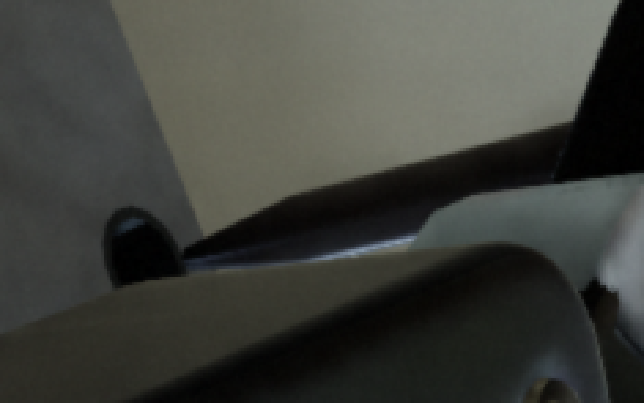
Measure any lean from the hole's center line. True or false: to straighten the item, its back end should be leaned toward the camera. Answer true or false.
false
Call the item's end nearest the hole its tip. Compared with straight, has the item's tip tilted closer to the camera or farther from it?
Farther from the camera.
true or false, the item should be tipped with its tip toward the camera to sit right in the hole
true
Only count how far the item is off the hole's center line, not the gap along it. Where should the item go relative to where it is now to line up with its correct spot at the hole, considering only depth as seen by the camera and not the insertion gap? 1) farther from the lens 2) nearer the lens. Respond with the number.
2
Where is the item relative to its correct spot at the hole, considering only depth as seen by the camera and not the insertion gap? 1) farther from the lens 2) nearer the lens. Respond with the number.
1
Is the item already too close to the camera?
No
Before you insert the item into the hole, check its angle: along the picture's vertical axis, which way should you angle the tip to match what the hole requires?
Down
